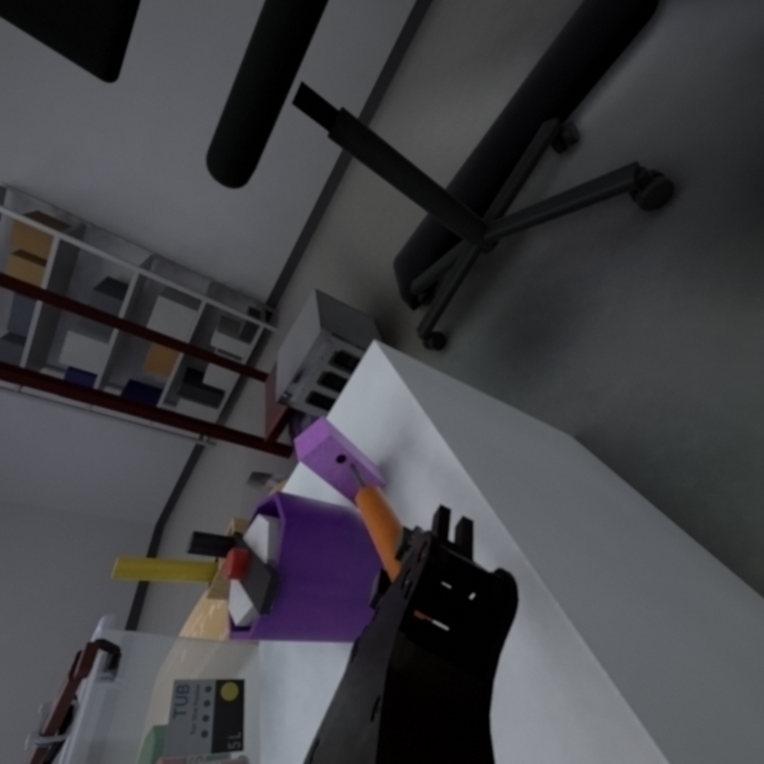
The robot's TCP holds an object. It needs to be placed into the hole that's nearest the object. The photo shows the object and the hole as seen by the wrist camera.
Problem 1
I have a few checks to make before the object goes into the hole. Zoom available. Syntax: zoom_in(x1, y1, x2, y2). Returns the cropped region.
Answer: zoom_in(300, 410, 400, 510)
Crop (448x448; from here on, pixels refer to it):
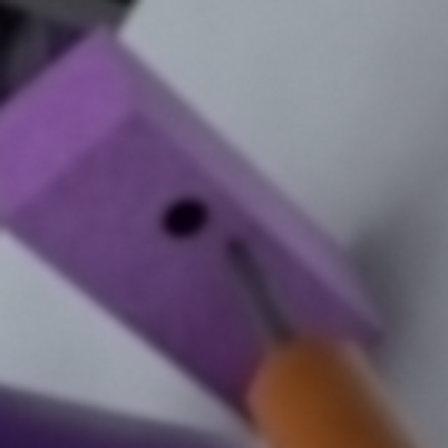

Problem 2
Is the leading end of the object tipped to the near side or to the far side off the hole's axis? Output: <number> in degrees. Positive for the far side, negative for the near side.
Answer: +11

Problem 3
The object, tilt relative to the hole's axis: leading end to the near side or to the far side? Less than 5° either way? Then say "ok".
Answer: far side

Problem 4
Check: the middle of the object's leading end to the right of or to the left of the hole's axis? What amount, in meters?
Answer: right, 0.0053 m

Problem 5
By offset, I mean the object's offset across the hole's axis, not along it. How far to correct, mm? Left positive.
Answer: 5.3 mm

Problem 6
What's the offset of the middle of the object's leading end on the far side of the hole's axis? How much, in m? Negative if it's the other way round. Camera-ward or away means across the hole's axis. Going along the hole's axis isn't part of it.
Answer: +0.0065

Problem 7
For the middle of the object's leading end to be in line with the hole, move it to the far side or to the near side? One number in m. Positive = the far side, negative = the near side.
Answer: -0.0065
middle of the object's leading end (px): (230, 241)
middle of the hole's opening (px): (185, 218)
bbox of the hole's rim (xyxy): [161, 198, 208, 237]
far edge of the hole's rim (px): (192, 235)
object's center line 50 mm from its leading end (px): (318, 407)
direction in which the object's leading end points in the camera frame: [-0.31, -0.23, 0.92]
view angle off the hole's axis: 39°
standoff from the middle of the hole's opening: 0.0016 m
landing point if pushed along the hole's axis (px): (228, 235)
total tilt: 11°
